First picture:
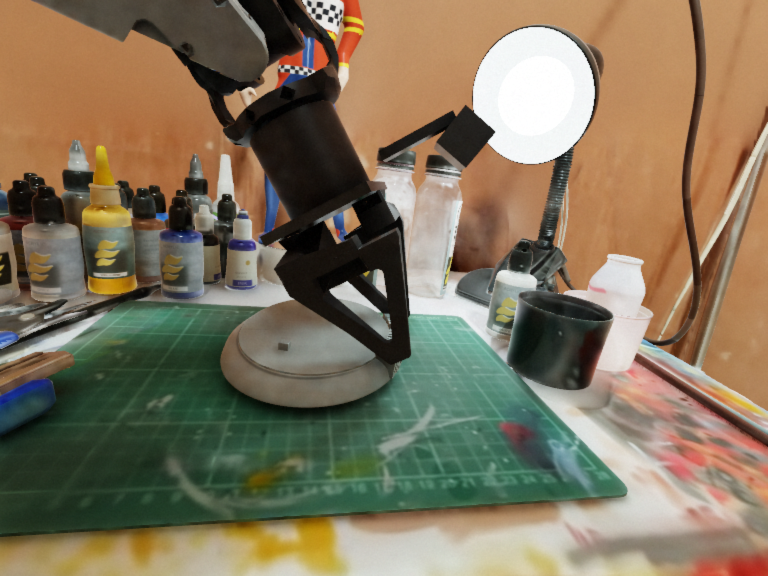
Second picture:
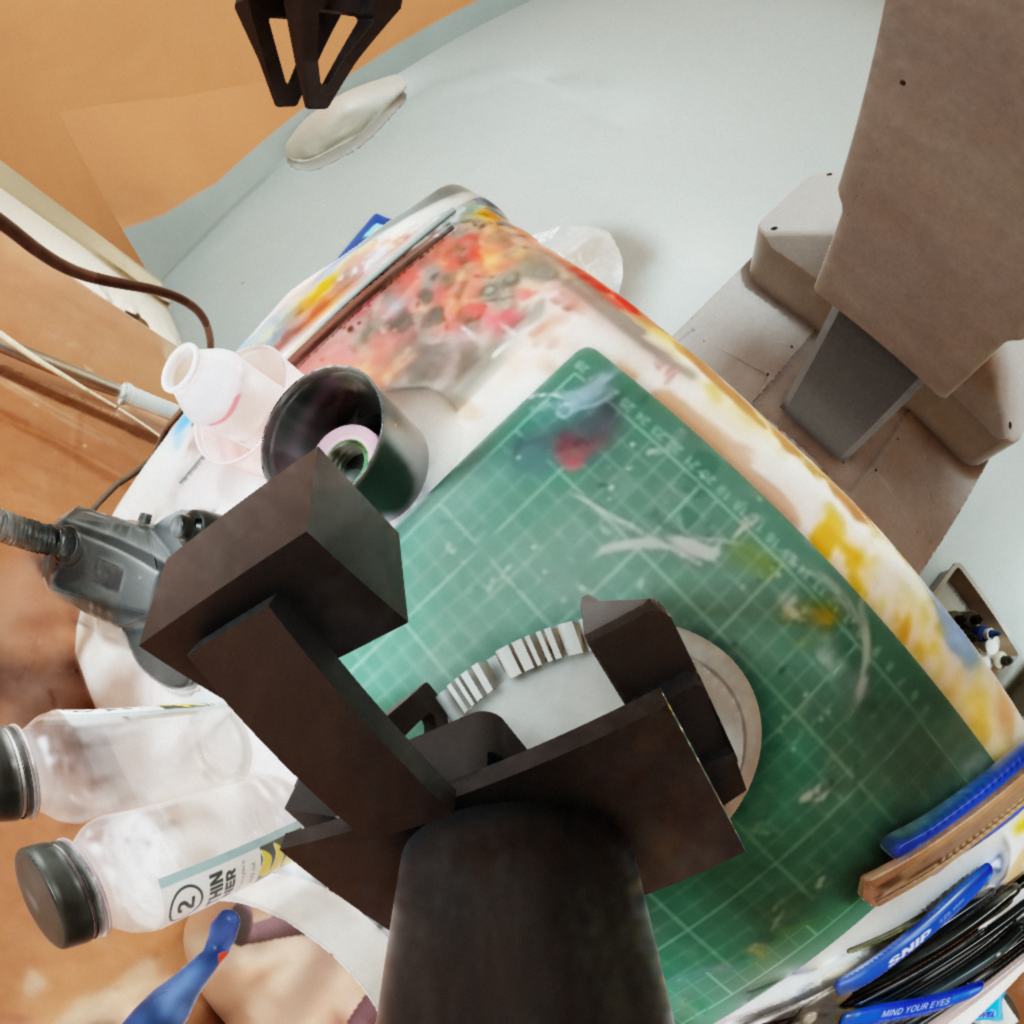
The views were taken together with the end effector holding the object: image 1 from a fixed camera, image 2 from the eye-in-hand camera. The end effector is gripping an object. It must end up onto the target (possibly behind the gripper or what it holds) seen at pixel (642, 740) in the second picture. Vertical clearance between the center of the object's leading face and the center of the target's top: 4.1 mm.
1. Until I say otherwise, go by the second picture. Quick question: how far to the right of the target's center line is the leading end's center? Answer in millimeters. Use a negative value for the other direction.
-25

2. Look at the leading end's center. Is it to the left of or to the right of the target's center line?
left

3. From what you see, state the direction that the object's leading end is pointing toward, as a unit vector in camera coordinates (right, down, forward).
[0.26, 0.21, 0.94]

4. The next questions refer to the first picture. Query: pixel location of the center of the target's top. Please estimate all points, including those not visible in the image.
(307, 368)

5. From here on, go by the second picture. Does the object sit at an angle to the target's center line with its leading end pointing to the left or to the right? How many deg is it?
right, 1°

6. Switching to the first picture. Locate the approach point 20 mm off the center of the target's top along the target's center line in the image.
(309, 340)

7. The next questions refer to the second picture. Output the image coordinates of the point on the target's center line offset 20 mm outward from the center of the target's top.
(642, 751)

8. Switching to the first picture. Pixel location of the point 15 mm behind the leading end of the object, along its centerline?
(319, 325)

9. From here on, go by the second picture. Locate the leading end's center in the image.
(583, 770)

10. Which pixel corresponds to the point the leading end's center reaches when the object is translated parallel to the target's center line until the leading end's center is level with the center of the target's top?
(584, 767)

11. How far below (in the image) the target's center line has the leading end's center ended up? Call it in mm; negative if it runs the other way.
12

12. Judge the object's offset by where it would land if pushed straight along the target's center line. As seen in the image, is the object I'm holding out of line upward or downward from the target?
downward

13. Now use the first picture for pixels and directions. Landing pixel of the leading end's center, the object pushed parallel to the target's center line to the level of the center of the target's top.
(317, 350)

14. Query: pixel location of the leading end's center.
(318, 345)
